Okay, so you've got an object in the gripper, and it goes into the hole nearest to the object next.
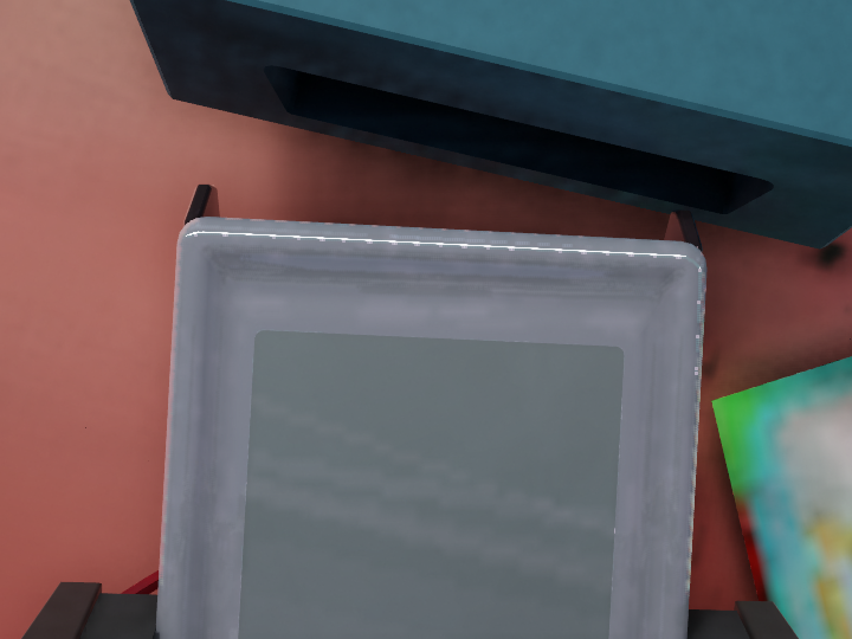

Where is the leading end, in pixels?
[447, 197]
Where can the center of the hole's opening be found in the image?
[514, 144]
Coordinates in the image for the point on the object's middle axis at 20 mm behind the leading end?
[437, 371]
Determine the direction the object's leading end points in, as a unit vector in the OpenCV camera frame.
[0.05, -1.00, 0.00]
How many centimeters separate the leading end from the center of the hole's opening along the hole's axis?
0.86 cm
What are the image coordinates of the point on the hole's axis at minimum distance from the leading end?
[499, 213]
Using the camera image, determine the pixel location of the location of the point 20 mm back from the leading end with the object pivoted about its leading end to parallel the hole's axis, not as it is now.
[407, 367]
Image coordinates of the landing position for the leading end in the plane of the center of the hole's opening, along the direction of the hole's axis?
[463, 128]
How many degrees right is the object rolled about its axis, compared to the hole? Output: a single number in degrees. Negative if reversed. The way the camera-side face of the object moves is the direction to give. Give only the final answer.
+1
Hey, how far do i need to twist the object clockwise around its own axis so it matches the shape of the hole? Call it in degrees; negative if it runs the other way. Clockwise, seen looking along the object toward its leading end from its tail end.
-1
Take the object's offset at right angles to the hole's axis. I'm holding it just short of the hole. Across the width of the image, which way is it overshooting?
To the left.
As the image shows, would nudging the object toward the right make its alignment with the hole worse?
No
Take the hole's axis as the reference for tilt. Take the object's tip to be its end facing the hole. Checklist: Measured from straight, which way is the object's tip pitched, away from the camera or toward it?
The tip is pitched 17° toward the camera.
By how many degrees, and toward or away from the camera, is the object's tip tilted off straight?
17 degrees, toward the camera.
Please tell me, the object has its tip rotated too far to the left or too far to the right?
Too far to the left.
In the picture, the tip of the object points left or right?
left
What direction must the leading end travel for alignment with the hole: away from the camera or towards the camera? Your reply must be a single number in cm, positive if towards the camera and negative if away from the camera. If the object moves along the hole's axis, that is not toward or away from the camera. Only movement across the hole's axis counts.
-0.16
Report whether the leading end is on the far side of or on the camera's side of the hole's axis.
camera's side
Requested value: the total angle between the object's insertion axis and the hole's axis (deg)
20
